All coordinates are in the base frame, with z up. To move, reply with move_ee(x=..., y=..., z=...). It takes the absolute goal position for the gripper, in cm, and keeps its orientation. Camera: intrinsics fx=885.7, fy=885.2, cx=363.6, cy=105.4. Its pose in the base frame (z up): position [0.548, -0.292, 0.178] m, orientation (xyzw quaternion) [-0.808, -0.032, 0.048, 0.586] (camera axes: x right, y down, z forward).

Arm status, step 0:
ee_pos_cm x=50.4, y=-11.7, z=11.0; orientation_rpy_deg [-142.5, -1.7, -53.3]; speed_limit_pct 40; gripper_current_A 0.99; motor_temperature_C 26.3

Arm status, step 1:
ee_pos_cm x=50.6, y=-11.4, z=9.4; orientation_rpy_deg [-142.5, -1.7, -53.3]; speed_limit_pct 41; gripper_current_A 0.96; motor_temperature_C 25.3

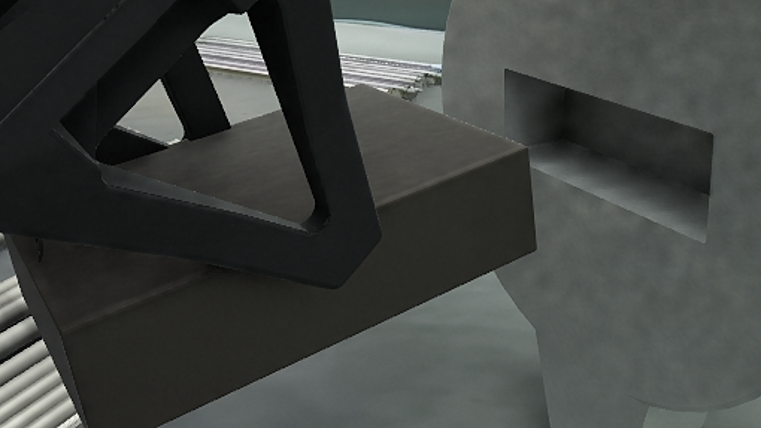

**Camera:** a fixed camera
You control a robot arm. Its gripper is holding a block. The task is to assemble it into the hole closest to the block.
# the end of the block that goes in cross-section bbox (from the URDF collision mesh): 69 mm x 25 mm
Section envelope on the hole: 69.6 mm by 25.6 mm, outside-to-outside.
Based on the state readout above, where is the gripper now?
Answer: x=50.6, y=-11.4, z=9.4
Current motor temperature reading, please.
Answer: 25.3 C
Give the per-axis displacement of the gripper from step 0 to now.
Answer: x=0.2, y=0.3, z=-1.6
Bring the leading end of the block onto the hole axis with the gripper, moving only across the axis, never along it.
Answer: move_ee(x=51.6, y=-12.8, z=9.5)
